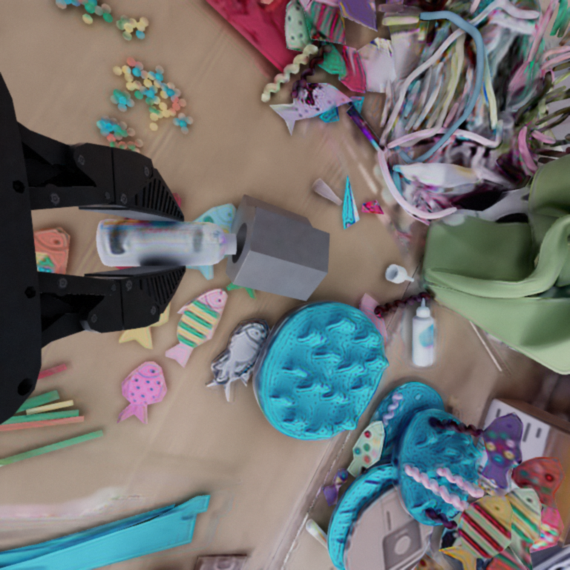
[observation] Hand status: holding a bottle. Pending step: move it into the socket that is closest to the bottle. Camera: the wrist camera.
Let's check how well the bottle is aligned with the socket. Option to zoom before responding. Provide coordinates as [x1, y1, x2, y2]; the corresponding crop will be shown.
[60, 90, 290, 320]
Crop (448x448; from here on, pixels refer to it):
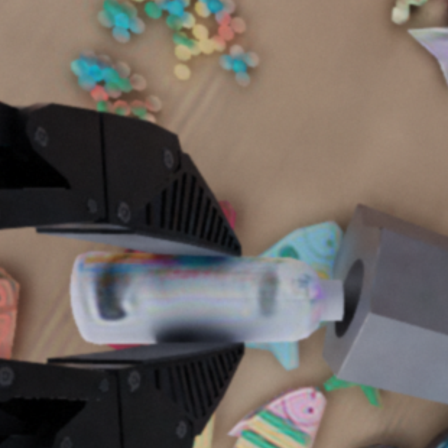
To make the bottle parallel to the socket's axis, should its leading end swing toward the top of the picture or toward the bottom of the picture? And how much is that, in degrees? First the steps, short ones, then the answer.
Leading end at [340, 300]
50 mm back along its center line: [200, 299]
If it were straight, that would be at [203, 260]
The difference has a component of 39.0 px toward the bottom of the picture
At about 2.84 px/mm, that's 39.0 / 2.84 = 13.7 mm
Its tail end leans asin(13.7 / 50) = 16° that way, so its leading end points toward the top of the picture
So: 16 degrees down
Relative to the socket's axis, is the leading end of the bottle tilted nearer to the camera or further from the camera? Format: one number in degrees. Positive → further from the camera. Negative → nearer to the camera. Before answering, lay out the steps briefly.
If it were straight, the bottle would be seen about 77° from end-on
It's seen about 82° from end-on
Its tail end leans 82 - 77 = 5° further from the camera, so its leading end points nearer to the camera
So: -5
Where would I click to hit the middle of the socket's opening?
[348, 298]
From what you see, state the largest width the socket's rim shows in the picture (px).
82
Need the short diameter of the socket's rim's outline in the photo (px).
20
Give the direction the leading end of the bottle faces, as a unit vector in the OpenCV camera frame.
[0.95, -0.04, 0.30]
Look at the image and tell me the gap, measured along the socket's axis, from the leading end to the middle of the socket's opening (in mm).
3.4
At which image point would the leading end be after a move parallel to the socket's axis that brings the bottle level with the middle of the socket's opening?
[349, 302]
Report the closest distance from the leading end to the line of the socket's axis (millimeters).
3.3
